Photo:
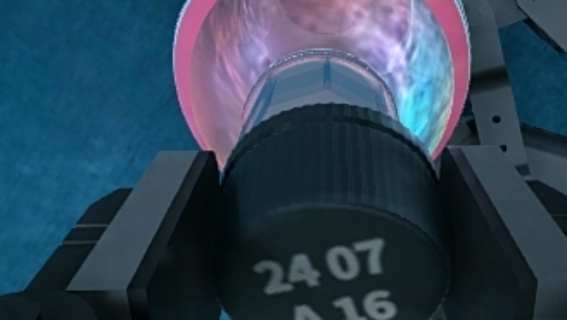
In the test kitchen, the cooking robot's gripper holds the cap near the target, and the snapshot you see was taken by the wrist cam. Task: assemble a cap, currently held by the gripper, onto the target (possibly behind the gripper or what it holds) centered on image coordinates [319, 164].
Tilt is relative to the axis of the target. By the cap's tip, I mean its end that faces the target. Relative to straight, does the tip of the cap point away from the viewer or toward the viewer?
toward
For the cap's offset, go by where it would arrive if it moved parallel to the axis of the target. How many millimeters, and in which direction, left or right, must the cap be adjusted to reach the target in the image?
1.6 mm, left
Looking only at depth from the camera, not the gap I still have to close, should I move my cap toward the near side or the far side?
Toward the near side.
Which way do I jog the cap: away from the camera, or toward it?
toward
